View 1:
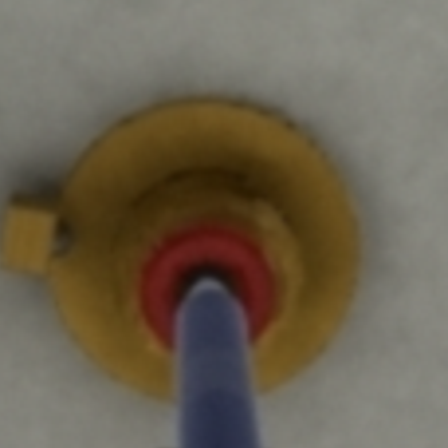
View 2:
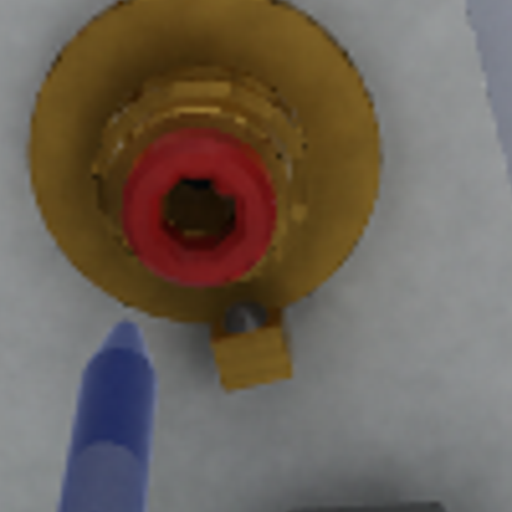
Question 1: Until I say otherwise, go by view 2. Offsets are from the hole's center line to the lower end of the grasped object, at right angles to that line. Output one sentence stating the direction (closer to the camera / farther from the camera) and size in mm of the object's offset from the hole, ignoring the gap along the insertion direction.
The object is 4 mm farther from the camera.

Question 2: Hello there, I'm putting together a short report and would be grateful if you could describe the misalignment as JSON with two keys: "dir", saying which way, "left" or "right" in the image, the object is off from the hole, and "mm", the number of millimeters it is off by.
{"dir": "left", "mm": 6}

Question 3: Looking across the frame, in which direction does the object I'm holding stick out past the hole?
To the left.

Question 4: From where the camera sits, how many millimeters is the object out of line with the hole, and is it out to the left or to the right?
6 mm, to the left
